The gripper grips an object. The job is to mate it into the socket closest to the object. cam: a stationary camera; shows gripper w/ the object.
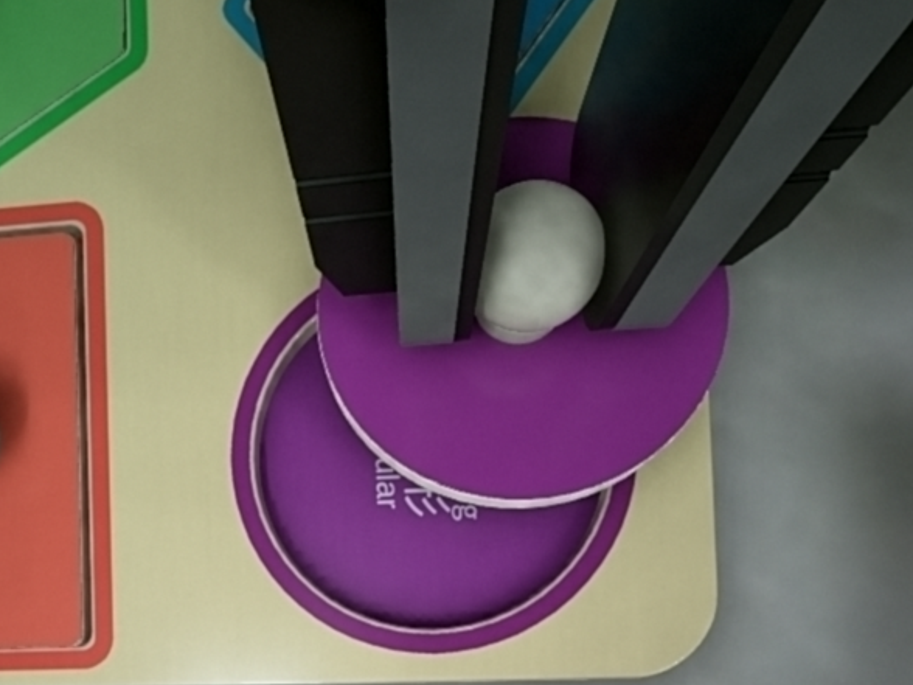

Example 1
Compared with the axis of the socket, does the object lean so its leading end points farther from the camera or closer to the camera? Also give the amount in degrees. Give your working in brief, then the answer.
Leading end at [513, 317]
10 mm back along its center line: [529, 264]
If it were straight, that would be at [528, 273]
The difference has a component of 10.1 px farther from the camera
At about 10.66 px/mm, that's 10.1 / 10.66 = 0.9 mm
Its top leans asin(0.9 / 10) = 5° that way, so its leading end points closer to the camera
Answer: 5° closer

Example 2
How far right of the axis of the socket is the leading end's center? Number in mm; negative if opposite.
5.7

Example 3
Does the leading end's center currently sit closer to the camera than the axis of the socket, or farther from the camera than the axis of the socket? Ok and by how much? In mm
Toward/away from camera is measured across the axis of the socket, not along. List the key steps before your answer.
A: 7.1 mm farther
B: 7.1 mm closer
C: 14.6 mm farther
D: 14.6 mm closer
Leading end at [513, 317], socket at [428, 451]
Gap along the axis ≈ 7.7 mm
Pushed straight in, it lands at [504, 343]
Its miss has a component of 120.9 px farther from the camera
Scale that way ≈ 8.3 px/mm
Offset = 120.9 / 8.3 = 14.6 mm
Answer: C

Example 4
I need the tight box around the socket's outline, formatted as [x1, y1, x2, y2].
[256, 278, 611, 629]

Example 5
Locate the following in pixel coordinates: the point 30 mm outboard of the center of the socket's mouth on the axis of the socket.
[435, 368]

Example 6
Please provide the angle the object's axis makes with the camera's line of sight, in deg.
29

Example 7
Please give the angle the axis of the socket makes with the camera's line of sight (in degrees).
12
